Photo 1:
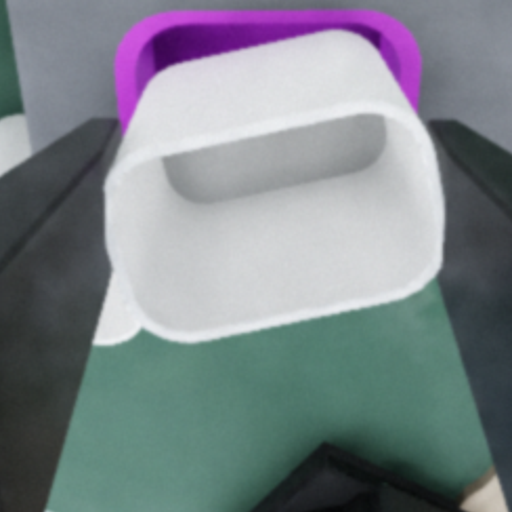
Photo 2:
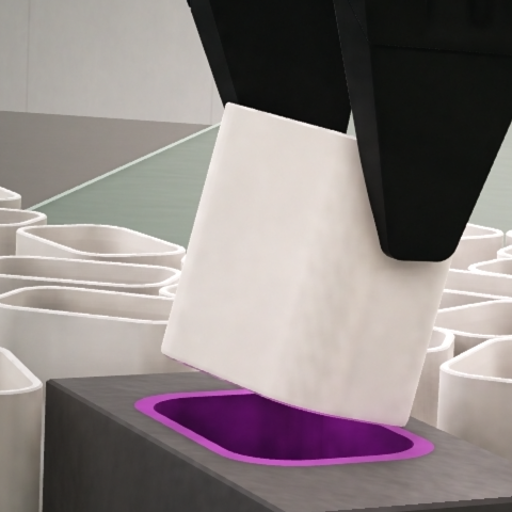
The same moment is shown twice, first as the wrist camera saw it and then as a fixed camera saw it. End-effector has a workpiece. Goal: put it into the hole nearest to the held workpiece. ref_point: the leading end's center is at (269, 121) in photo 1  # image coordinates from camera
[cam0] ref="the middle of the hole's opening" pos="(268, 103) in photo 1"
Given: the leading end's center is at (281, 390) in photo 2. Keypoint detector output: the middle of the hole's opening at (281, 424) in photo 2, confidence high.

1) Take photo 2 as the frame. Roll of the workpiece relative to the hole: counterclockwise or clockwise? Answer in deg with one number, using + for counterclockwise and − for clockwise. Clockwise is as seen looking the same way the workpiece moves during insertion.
12.2
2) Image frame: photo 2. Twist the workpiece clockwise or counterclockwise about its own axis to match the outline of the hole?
clockwise
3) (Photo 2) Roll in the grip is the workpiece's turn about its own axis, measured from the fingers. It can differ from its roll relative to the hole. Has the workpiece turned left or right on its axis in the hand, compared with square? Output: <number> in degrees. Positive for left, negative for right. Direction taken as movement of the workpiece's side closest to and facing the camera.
-13.2
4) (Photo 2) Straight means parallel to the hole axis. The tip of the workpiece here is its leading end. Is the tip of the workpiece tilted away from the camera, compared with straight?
No
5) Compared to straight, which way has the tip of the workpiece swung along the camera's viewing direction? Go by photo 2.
Toward the camera
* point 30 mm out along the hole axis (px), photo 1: (271, 207)
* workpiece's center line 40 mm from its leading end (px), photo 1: (275, 220)
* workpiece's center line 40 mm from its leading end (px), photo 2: (346, 147)
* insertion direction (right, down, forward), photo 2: [-0.05, 0.98, 0.17]
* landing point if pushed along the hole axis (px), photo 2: (279, 425)
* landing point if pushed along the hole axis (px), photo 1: (268, 104)
